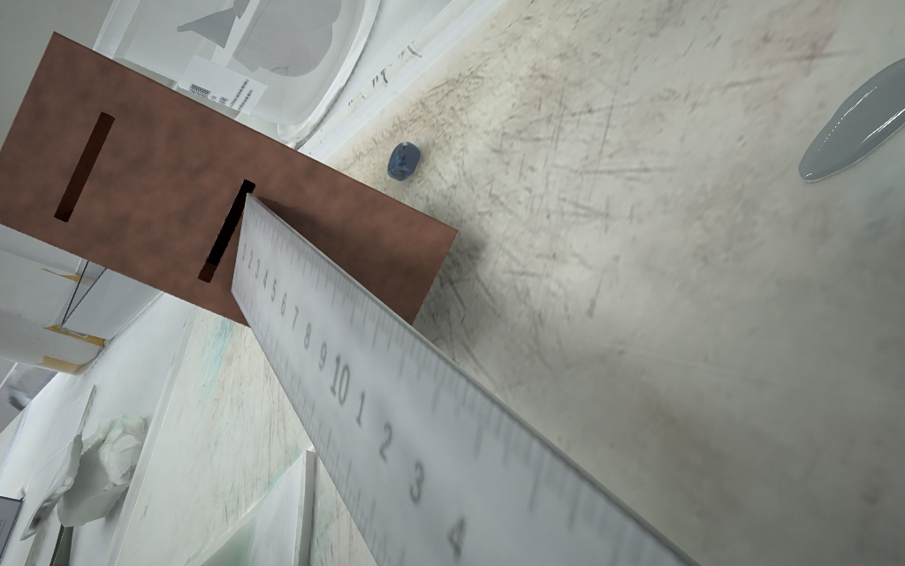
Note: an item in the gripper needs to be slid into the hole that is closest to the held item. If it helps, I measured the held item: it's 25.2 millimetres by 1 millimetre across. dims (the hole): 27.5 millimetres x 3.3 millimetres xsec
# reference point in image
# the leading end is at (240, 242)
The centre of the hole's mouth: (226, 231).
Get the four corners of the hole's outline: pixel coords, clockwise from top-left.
(243, 178), (256, 184), (209, 283), (197, 278)
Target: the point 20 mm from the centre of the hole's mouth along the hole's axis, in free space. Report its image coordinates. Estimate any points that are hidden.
(222, 240)
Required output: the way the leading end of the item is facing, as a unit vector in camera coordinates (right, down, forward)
[-0.38, -0.23, 0.90]
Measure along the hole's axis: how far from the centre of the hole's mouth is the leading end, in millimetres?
Hard to tell when looking along the axis: about 0 to 9 mm. A side view would settle it.
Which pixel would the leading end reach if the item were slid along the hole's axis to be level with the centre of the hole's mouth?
(241, 242)
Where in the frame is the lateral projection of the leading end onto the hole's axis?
(226, 232)
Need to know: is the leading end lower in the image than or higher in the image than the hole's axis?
Lower
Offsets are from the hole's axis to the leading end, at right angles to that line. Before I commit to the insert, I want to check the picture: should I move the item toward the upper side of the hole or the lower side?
Move it toward the upper side in the picture.
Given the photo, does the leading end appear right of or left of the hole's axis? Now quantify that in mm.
Right, 3.3 mm
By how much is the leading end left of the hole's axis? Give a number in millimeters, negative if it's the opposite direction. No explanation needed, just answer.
-3.3
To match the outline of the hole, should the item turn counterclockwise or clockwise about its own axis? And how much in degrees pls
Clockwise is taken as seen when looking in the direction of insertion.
Clockwise, 15°
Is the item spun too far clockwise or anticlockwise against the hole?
anticlockwise
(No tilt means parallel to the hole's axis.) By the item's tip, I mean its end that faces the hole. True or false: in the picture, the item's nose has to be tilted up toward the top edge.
False
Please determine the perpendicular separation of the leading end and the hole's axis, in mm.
4.3 mm
